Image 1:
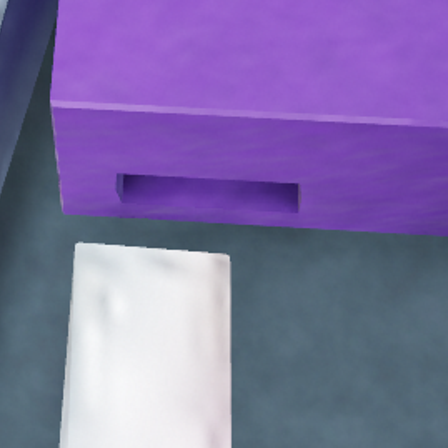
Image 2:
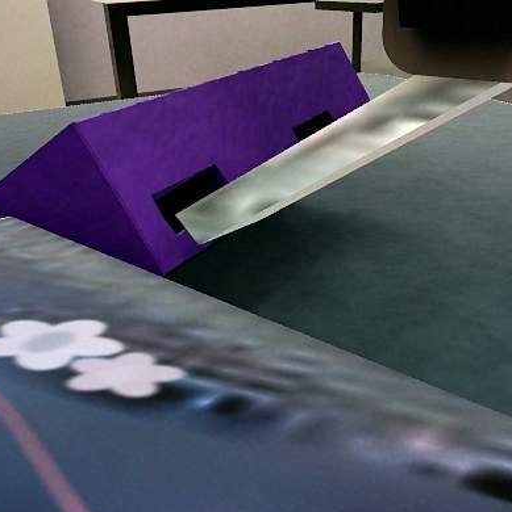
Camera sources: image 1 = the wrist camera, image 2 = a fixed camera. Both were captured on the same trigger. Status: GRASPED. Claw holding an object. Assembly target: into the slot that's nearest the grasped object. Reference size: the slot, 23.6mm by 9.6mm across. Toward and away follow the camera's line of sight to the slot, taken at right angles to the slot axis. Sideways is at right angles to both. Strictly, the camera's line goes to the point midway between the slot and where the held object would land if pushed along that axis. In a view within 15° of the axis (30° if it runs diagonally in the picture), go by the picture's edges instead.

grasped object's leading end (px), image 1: x=151, y=257
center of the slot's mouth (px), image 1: x=208, y=193
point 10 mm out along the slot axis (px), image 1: x=206, y=268
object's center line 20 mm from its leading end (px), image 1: x=145, y=413
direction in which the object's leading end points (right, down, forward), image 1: [0.07, -0.87, 0.48]
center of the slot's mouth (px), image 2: x=197, y=197
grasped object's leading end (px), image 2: x=214, y=220
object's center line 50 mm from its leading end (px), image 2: x=428, y=101
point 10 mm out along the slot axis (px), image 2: x=229, y=179
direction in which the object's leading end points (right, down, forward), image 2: [-0.74, 0.34, 0.58]
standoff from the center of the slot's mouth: 6.8 mm
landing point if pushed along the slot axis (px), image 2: x=192, y=232
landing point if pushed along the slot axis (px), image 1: x=154, y=207
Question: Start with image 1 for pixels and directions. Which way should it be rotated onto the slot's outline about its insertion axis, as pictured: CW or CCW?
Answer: CCW
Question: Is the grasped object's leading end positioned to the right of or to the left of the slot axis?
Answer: left
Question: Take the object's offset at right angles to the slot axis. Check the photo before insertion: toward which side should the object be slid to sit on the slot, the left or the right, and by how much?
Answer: The right, 6.9 mm
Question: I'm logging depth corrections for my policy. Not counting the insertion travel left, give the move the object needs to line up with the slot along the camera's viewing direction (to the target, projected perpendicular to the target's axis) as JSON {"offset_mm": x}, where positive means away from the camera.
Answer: {"offset_mm": -5.6}
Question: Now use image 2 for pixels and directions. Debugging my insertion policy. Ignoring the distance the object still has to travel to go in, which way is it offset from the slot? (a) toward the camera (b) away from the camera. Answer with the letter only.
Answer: a
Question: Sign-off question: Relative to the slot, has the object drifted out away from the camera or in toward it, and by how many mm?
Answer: In toward the camera, 6.7 mm
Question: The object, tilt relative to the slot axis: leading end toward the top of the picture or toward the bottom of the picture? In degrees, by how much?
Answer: down, 1°
